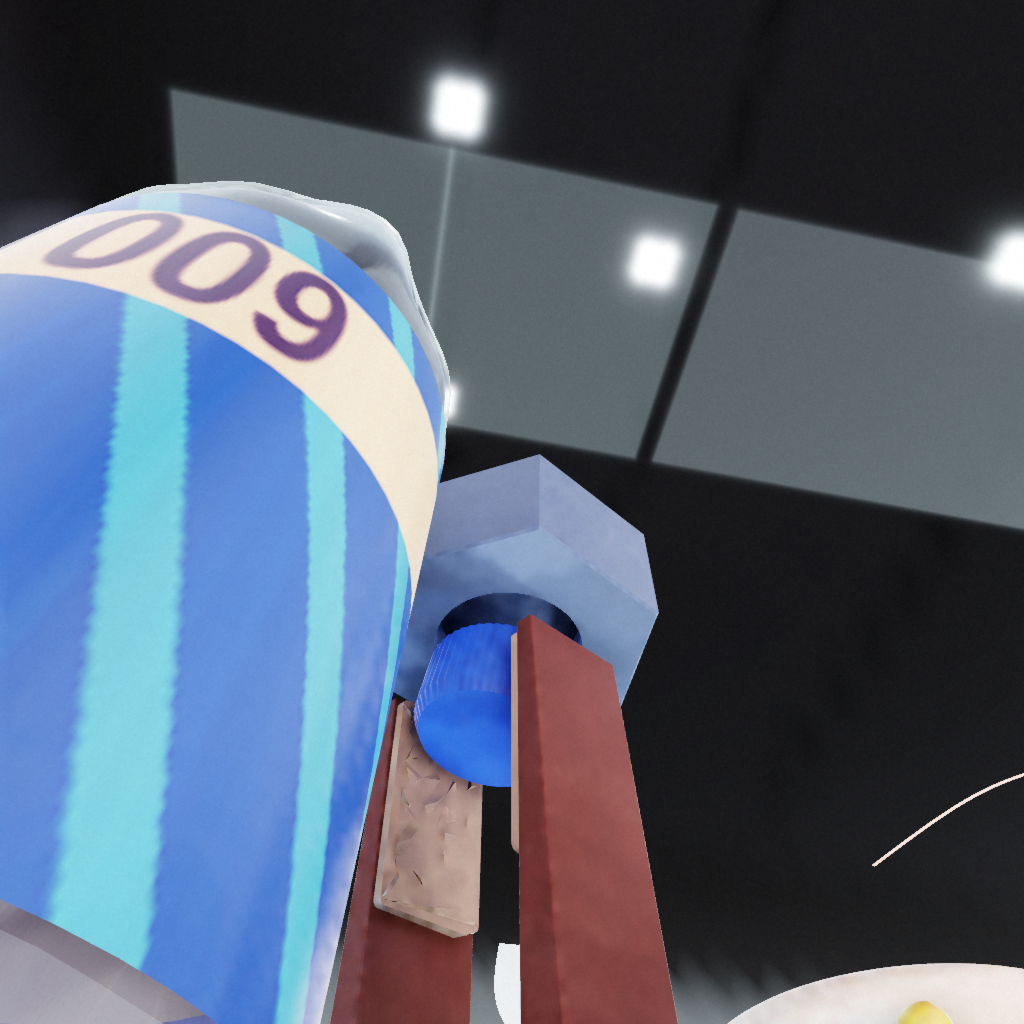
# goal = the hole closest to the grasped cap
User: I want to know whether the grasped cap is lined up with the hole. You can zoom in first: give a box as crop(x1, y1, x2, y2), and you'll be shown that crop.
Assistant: crop(380, 540, 630, 790)
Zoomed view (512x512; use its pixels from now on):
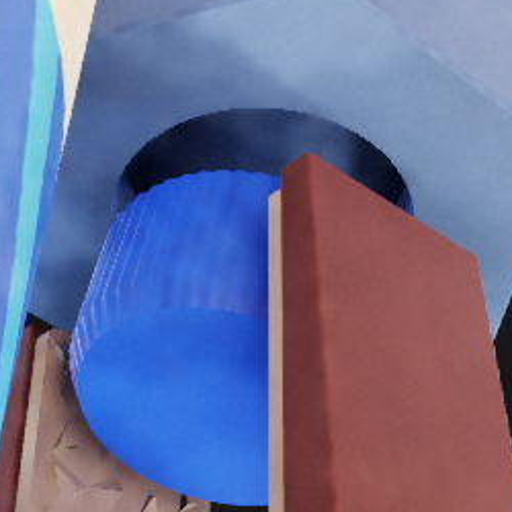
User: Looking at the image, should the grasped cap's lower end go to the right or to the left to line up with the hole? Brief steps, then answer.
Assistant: Leading end at (250, 283), hole at (262, 223)
Gap along the axis ≈ 5.5 mm
Pushed straight in, it lands at (252, 243)
Its miss has a component of 8.8 px to the left
Scale that way ≈ 9.7 px/mm
Offset = 8.8 / 9.7 = 0.9 mm
=> Right
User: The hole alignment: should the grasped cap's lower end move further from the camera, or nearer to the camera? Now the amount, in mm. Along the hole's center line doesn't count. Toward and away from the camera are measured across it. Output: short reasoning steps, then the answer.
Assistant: Leading end at (250, 283), hole at (262, 223)
Gap along the axis ≈ 5.5 mm
Pushed straight in, it lands at (252, 243)
Its miss has a component of 20.9 px further from the camera
Scale that way ≈ 6.93 px/mm
Offset = 20.9 / 6.93 = 3.0 mm
=> Nearer, 3.0 mm
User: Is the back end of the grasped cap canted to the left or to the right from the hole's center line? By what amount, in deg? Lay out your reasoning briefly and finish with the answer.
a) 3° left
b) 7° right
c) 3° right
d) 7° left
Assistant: Leading end at (250, 283)
10 mm back along its center line: (232, 360)
If it were straight, that would be at (245, 362)
The difference has a component of 13.2 px to the left
At about 10.51 px/mm, that's 13.2 / 10.51 = 1.3 mm
Its back end leans asin(1.3 / 10) = 7° that way, so its leading end points to the right
=> d
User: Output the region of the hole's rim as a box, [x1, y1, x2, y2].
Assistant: [112, 107, 414, 326]
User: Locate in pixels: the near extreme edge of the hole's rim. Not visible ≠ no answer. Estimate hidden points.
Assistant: (269, 107)
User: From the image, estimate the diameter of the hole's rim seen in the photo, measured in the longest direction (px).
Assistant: 303 px
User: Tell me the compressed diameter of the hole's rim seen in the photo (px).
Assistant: 217 px
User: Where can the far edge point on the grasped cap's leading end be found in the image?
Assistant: (244, 383)
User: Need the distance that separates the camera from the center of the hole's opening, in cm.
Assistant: 15.6 cm
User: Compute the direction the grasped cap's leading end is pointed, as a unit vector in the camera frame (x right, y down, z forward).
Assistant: [0.16, -0.55, 0.82]
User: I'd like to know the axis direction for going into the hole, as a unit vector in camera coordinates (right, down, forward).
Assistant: [0.04, -0.56, 0.82]
